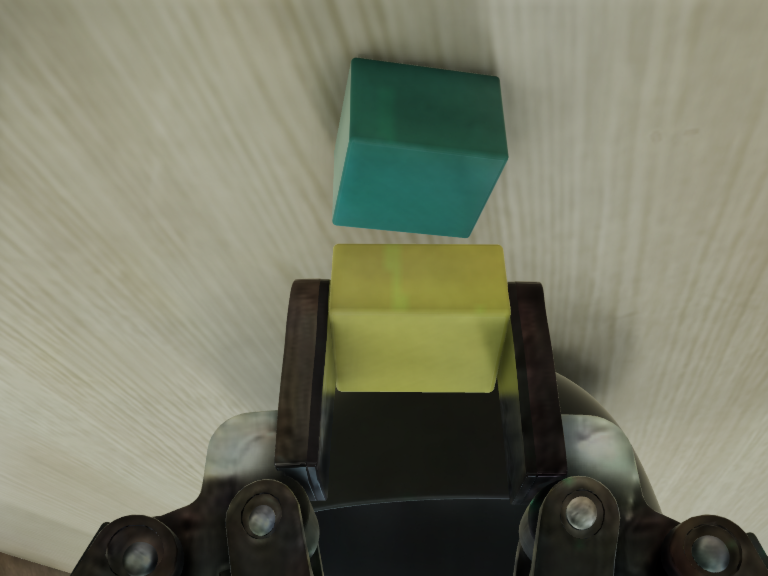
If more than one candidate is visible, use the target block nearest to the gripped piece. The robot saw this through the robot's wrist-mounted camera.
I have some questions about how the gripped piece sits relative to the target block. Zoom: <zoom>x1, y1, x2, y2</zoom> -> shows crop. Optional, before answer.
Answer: <zoom>160, 40, 580, 460</zoom>
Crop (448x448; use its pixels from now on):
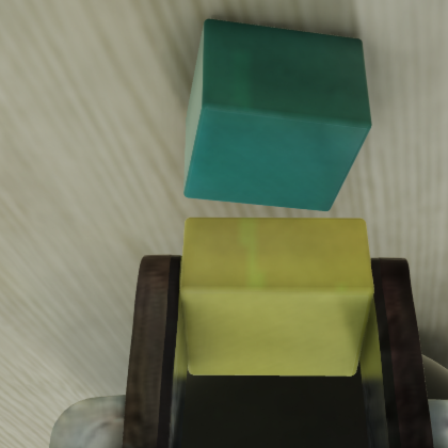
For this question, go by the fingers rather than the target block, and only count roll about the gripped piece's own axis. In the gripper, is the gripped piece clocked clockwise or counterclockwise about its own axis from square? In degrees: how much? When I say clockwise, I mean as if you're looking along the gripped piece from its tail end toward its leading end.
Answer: 1° clockwise
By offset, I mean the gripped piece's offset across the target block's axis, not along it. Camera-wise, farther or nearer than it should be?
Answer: Nearer
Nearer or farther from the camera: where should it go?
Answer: farther
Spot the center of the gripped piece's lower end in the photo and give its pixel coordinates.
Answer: (272, 263)
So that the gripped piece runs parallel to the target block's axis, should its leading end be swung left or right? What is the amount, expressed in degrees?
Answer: 0°
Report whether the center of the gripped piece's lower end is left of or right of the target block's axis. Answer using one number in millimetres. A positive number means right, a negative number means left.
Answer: -1
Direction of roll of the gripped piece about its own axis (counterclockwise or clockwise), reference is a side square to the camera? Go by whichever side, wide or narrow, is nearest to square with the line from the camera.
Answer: clockwise
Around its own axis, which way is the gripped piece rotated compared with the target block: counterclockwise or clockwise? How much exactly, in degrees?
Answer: 10° counterclockwise
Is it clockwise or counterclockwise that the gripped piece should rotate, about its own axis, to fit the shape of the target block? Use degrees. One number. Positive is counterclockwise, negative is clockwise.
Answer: -10
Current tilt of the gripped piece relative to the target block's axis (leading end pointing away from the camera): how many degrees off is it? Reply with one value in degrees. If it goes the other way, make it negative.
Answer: 8
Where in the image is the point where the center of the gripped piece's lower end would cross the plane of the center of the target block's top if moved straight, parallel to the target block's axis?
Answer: (269, 153)
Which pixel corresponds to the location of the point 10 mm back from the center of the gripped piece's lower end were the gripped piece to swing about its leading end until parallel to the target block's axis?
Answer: (274, 310)
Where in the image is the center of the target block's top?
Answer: (272, 165)
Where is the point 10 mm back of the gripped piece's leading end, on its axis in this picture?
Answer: (273, 306)
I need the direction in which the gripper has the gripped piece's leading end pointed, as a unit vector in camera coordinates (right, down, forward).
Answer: [0.01, -0.79, 0.62]
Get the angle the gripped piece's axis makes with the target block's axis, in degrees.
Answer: 8
